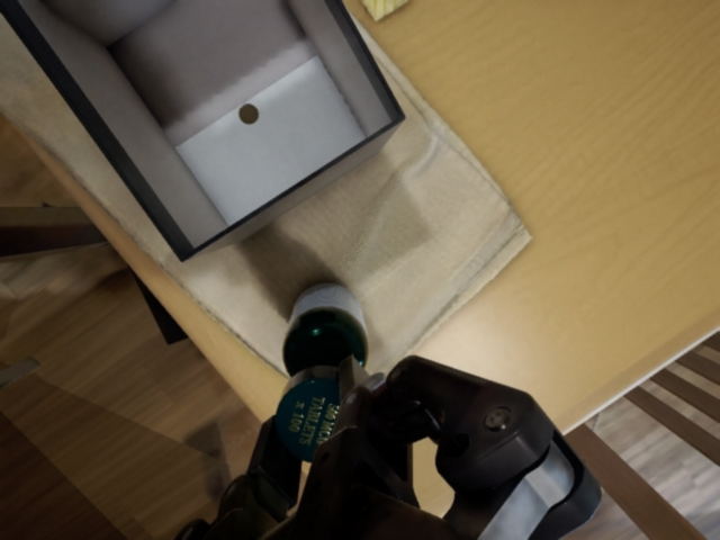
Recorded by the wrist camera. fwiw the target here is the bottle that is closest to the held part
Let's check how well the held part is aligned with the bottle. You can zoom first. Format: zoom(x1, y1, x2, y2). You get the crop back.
zoom(220, 310, 390, 480)
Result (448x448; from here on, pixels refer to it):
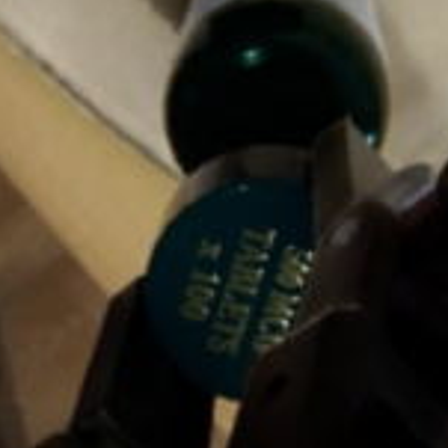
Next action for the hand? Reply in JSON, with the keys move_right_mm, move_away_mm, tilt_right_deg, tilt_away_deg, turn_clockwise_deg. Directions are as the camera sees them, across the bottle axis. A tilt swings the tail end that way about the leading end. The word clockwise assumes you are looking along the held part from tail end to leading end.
{"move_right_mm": 0.3, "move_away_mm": -8.3, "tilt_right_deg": 1, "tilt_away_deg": -1, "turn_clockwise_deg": 0}
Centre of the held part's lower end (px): (271, 252)
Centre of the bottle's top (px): (276, 155)
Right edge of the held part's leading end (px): (386, 255)
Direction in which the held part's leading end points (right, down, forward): [-0.05, -0.17, 0.98]
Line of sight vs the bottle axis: 23°
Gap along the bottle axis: 21.7 mm
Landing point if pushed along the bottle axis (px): (273, 196)
